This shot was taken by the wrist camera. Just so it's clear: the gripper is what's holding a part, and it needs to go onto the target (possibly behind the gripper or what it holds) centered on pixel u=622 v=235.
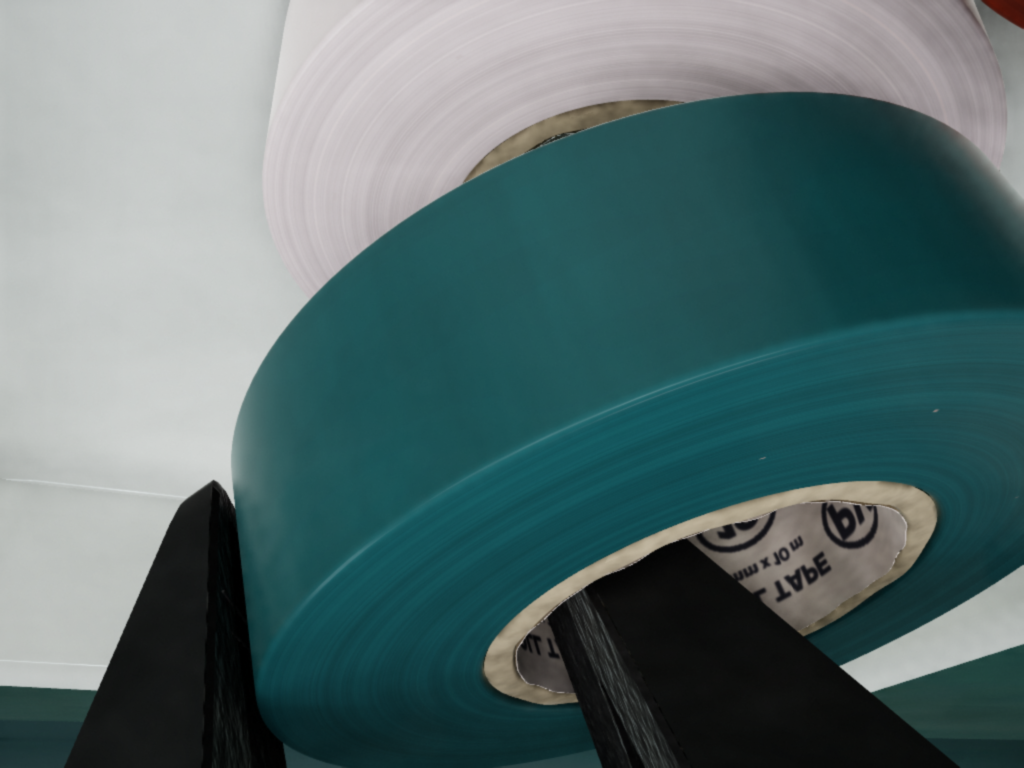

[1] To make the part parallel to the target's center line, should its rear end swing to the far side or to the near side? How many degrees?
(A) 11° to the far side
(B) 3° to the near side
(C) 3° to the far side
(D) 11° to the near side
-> C

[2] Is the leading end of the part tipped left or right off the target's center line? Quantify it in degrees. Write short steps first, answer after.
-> Leading end at (632, 419)
10 mm back along its center line: (671, 514)
If it were straight, that would be at (641, 522)
The difference has a component of 30.6 px right
At about 11.86 px/mm, that's 30.6 / 11.86 = 2.6 mm
Its rear end leans asin(2.6 / 10) = 15° that way, so its leading end points left
Final answer: Left, 15°

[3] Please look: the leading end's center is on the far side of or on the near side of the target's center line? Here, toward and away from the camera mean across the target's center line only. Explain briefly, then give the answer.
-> Leading end at (632, 419), target at (622, 235)
Gap along the axis ≈ 24.5 mm
Pushed straight on, it lands at (613, 211)
Its miss has a component of 24.1 px to the near side
Scale that way ≈ 6.09 px/mm
Offset = 24.1 / 6.09 = 4.0 mm
Final answer: Near side

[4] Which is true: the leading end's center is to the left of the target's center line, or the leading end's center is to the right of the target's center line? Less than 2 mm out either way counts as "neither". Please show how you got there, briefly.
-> Leading end at (632, 419), target at (622, 235)
Gap along the axis ≈ 24.5 mm
Pushed straight on, it lands at (613, 211)
Its miss has a component of 7.3 px left
Scale that way ≈ 9.51 px/mm
Offset = 7.3 / 9.51 = 0.8 mm
Final answer: neither
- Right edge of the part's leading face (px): (996, 301)
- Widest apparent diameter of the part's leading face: 825 px
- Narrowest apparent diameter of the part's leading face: 433 px
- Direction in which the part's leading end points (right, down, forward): [-0.26, -0.78, 0.56]
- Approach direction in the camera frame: [-0.02, -0.86, 0.50]
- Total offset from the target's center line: 4.0 mm
